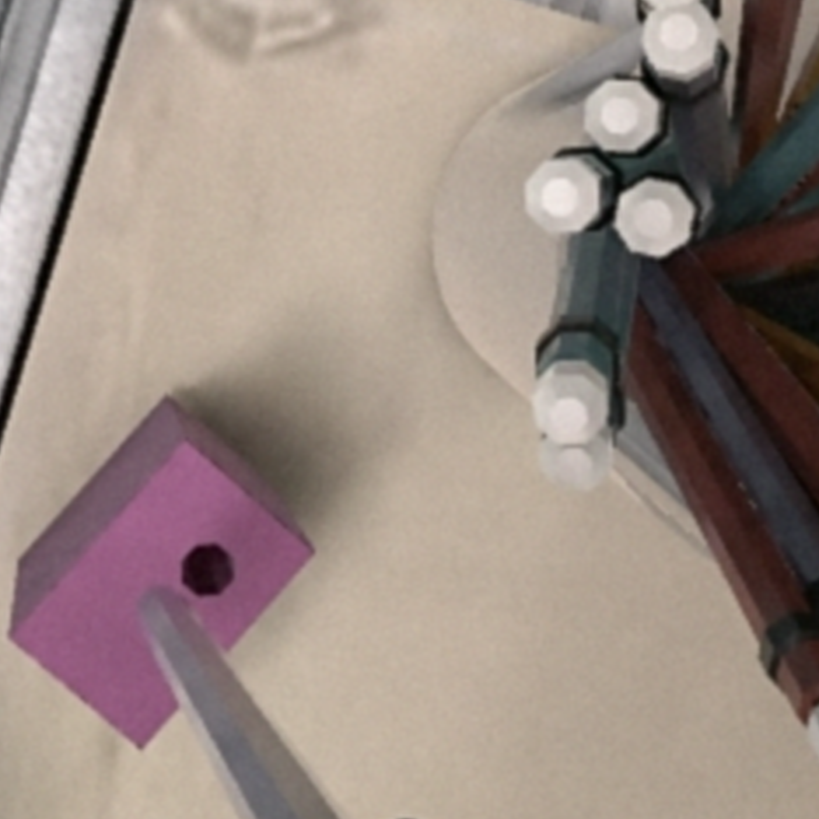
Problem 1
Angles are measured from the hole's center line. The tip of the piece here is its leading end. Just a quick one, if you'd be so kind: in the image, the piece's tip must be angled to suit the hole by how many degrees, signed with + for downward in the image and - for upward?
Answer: -5°
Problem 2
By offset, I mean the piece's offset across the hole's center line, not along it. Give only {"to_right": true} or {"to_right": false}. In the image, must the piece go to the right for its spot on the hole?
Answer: {"to_right": true}
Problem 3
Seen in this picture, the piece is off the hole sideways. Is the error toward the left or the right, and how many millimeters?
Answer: Toward the left, 8 mm
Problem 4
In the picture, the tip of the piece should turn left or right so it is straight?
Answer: right
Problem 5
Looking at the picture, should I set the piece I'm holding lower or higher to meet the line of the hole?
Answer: higher
